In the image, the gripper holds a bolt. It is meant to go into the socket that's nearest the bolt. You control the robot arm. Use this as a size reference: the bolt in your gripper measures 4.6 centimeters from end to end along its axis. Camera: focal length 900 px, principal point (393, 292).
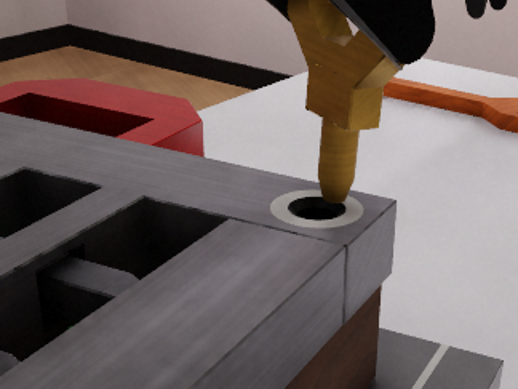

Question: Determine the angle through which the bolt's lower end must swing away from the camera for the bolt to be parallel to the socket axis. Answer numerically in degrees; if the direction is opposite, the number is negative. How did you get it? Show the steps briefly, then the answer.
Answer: If it were straight, the bolt would be seen about 67° from end-on
It's seen about 69° from end-on
Its upper end leans 69 - 67 = 2° farther from the camera, so its lower end points closer to the camera
=> +2

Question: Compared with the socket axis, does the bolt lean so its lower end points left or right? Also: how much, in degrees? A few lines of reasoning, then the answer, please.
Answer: Lower end at (333, 199)
20 mm back along its center line: (345, 77)
If it were straight, that would be at (338, 78)
The difference has a component of 7.3 px right
At about 6.59 px/mm, that's 7.3 / 6.59 = 1.1 mm
Its upper end leans asin(1.1 / 20) = 3° that way, so its lower end points left
=> left, 3°
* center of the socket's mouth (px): (316, 208)
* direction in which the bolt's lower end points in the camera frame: [-0.12, 0.88, 0.45]

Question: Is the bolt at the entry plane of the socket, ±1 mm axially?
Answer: yes
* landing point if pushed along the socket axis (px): (333, 204)
